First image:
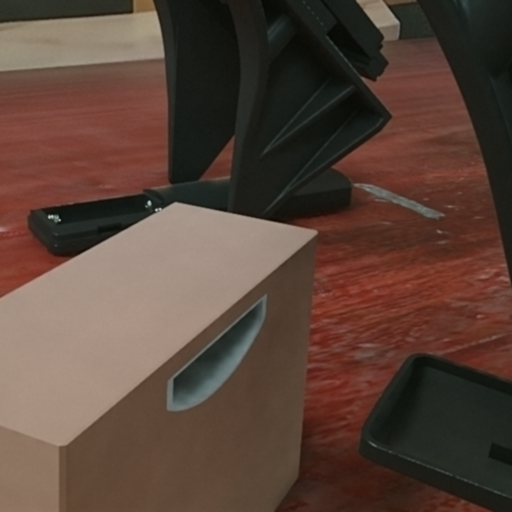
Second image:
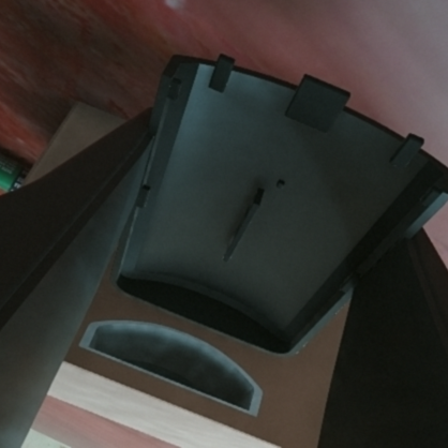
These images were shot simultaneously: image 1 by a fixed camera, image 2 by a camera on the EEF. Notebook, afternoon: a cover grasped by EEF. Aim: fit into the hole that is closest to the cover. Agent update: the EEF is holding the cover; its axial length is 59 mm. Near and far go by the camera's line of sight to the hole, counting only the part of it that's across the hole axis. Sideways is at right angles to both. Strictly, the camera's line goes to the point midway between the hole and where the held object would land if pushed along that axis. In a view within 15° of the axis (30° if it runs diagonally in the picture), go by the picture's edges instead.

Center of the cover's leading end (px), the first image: (381, 406)
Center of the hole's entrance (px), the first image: (221, 360)
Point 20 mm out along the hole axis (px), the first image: (320, 387)
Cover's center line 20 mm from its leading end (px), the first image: (496, 448)
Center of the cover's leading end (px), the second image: (203, 308)
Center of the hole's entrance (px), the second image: (177, 356)
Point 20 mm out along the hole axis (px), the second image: (193, 329)
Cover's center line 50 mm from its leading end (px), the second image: (296, 144)
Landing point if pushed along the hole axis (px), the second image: (176, 354)
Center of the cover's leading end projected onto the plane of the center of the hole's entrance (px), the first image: (221, 361)
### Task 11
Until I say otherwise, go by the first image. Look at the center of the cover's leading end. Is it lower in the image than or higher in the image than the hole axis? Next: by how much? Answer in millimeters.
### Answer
0 mm
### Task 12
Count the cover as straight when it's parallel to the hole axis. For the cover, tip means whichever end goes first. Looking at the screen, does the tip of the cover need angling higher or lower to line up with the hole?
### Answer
Lower
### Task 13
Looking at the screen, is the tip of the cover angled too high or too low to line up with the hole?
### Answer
Too high
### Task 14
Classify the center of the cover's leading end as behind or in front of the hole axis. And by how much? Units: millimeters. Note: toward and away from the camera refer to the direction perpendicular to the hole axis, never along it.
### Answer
0 mm
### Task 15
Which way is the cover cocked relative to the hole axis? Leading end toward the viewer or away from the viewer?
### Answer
Toward
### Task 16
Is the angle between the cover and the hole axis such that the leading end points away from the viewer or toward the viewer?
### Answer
Toward
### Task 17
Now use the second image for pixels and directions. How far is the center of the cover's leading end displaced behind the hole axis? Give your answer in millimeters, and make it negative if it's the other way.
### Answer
0
